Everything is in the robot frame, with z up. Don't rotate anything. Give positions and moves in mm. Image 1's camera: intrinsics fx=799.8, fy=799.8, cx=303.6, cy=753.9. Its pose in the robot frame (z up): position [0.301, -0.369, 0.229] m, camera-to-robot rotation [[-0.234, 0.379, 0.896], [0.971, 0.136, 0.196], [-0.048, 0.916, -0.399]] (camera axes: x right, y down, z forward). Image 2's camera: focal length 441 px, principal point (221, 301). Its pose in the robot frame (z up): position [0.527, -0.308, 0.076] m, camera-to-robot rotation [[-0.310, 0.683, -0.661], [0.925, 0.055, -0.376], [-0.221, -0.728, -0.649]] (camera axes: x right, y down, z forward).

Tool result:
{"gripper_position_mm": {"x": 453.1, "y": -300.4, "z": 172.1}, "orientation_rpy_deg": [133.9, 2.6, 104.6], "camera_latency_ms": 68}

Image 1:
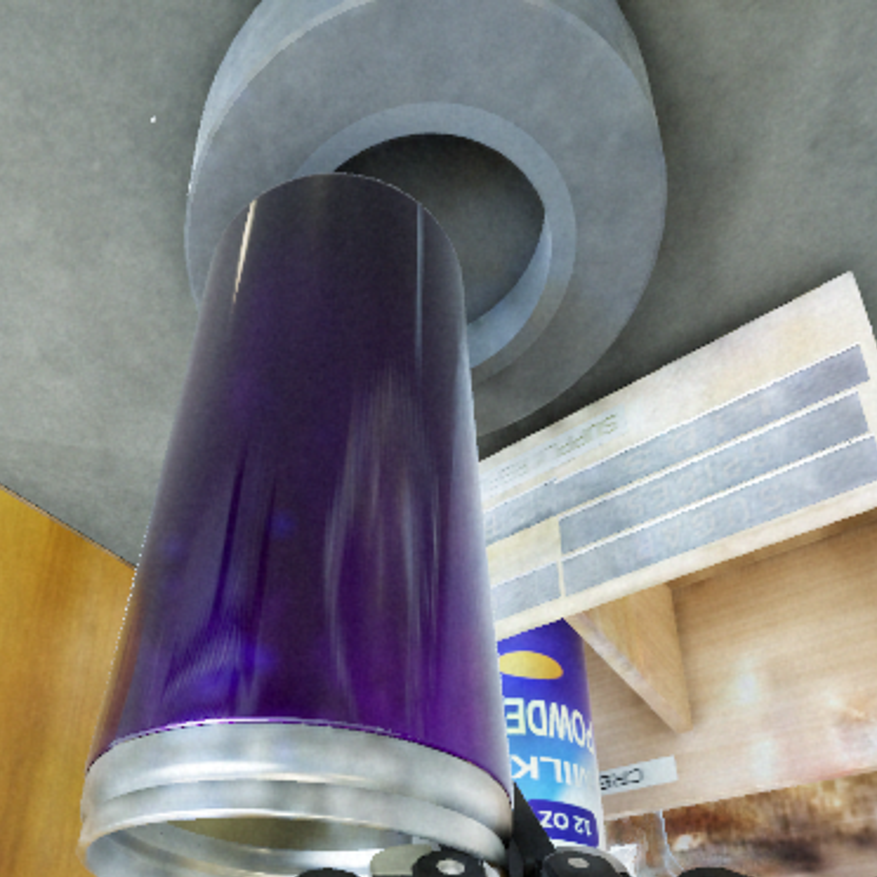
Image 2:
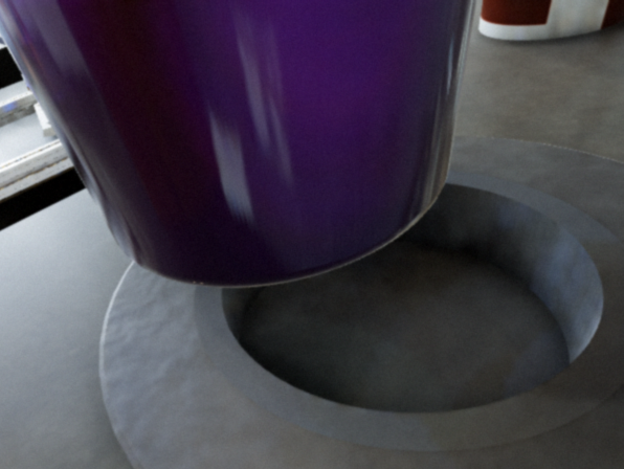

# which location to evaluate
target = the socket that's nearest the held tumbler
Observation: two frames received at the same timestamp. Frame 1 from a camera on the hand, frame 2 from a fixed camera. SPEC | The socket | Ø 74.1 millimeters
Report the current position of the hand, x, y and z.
{"x": 453.1, "y": -300.4, "z": 172.1}

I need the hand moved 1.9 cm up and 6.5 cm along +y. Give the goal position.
{"x": 453.1, "y": -235.4, "z": 191.1}

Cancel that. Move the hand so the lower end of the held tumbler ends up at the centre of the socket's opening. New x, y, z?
{"x": 454.6, "y": -276.5, "z": 152.4}
